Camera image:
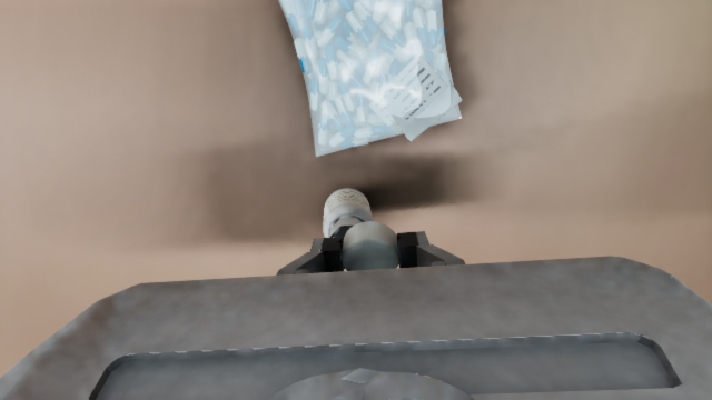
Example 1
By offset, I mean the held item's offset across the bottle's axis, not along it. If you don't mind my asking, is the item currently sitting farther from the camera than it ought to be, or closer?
closer

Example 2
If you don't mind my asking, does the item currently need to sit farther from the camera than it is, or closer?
farther

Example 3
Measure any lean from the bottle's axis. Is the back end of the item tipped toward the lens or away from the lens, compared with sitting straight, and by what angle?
Away from the lens, 13.6°

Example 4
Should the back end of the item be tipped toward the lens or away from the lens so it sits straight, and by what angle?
Toward the lens, 13.6°

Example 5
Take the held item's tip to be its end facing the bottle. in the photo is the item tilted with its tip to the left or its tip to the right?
right

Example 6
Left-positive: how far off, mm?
-11.7 mm

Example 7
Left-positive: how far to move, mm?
11.7 mm

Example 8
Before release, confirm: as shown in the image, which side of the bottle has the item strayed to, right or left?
Right
